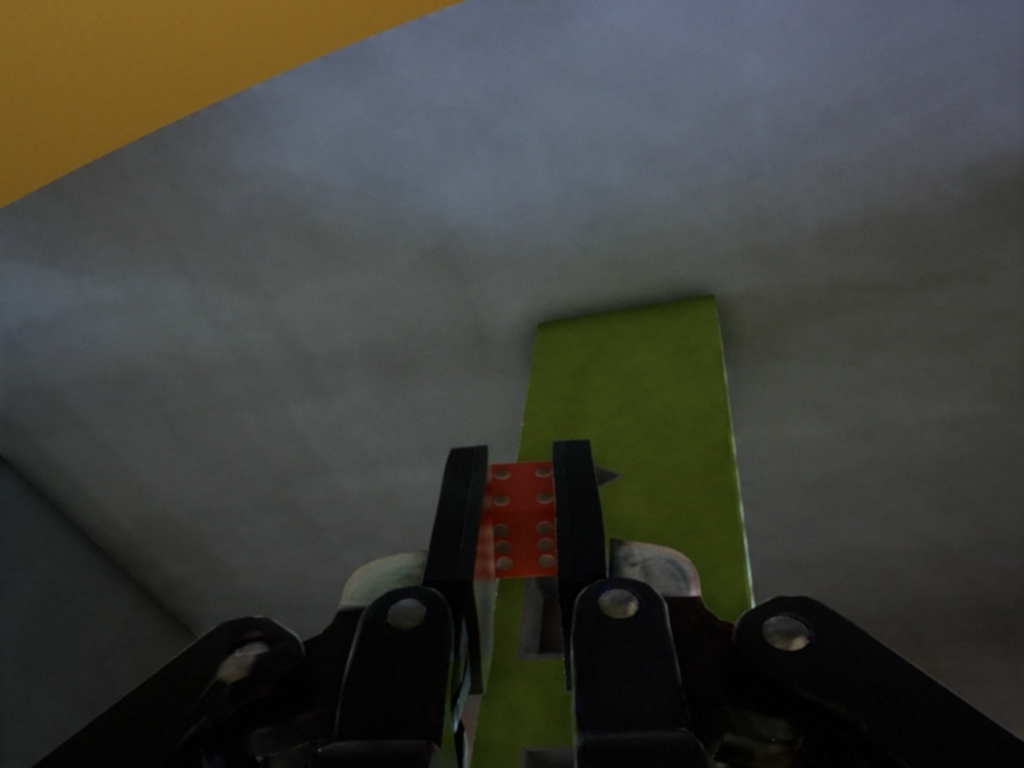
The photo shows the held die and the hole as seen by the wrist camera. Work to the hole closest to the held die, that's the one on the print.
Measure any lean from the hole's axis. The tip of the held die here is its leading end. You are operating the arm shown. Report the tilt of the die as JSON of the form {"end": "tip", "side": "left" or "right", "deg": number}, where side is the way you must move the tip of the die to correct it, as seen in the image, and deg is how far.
{"end": "tip", "side": "right", "deg": 15}
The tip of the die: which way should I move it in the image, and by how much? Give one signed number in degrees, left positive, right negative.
-15°
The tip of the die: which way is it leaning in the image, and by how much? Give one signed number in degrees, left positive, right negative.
15°
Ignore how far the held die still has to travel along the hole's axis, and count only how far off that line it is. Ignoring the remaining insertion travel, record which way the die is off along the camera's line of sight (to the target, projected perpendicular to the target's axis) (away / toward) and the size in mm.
Away, 5.2 mm
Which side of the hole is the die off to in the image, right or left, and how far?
Left, 2.9 mm
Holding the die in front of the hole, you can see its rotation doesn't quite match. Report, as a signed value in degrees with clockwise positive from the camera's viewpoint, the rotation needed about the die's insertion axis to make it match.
+9 degrees
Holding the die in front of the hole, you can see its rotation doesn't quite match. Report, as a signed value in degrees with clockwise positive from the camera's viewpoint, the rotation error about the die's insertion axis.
-9 degrees
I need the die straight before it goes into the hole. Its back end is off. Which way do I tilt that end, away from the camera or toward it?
Toward the camera.
